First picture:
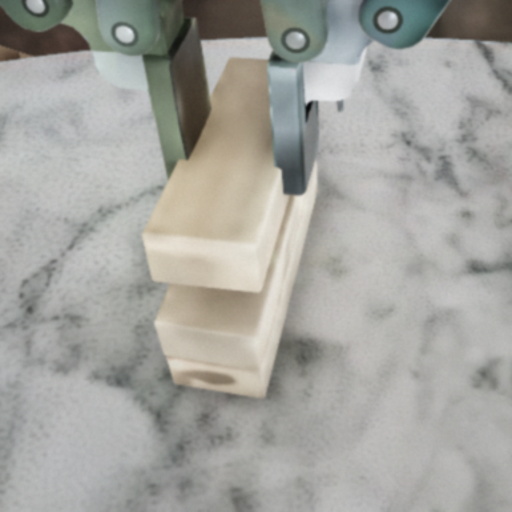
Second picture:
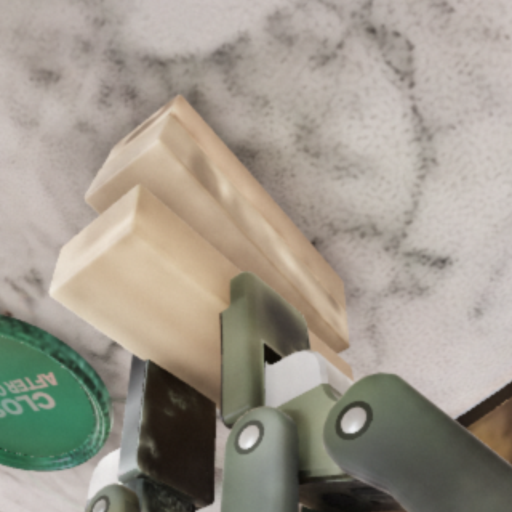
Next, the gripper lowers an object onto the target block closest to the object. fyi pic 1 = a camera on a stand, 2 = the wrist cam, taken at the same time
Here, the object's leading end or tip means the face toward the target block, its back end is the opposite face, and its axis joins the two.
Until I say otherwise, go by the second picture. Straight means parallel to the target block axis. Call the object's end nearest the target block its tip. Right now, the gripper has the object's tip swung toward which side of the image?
Left

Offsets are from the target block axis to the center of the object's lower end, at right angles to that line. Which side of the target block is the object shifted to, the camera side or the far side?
The far side, 1.6 mm.

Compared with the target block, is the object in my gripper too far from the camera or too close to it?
It's too far from the camera.

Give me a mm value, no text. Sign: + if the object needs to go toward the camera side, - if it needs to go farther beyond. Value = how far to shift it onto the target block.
1.6

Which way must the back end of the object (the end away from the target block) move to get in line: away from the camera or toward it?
Toward it
